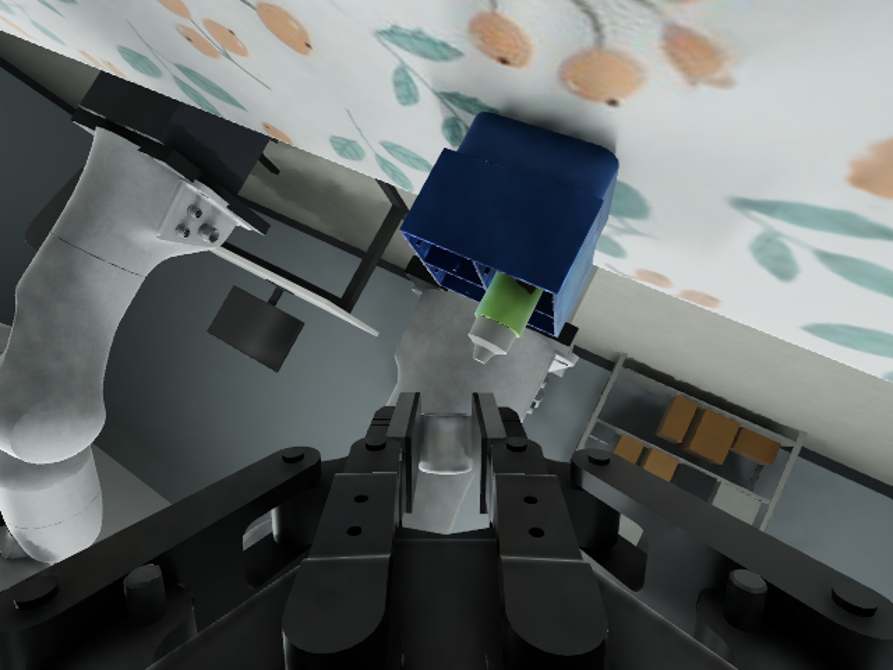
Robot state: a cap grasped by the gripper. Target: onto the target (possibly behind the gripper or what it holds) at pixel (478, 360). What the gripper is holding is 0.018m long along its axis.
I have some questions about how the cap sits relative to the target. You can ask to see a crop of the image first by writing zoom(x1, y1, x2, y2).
zoom(360, 310, 570, 520)
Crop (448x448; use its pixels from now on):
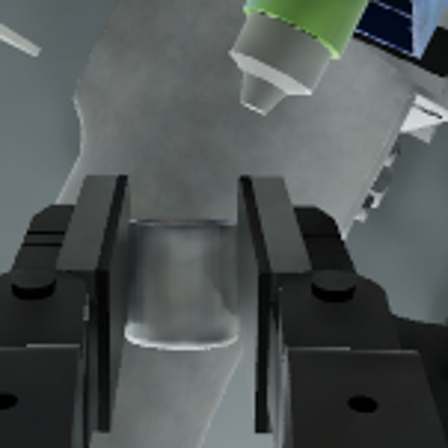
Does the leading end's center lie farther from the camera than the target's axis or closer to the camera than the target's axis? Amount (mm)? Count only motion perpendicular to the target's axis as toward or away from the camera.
Hard to tell from this view: somewhere between 22.0 mm closer and 2.0 mm farther. I'd look again from closer, or from another side.
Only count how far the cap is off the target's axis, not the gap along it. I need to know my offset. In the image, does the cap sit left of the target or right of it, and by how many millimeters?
Left of it, 1.7 mm
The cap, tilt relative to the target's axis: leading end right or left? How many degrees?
left, 27°
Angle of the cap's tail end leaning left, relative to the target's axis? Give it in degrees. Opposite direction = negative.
-27
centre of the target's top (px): (252, 107)
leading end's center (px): (182, 221)
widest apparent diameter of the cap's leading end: 112 px
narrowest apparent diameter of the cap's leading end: 7 px
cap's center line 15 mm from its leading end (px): (181, 317)
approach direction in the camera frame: [0.46, -0.88, 0.10]
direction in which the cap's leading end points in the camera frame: [0.01, -0.99, 0.11]
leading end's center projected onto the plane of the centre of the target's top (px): (244, 101)
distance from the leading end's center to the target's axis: 3.3 mm
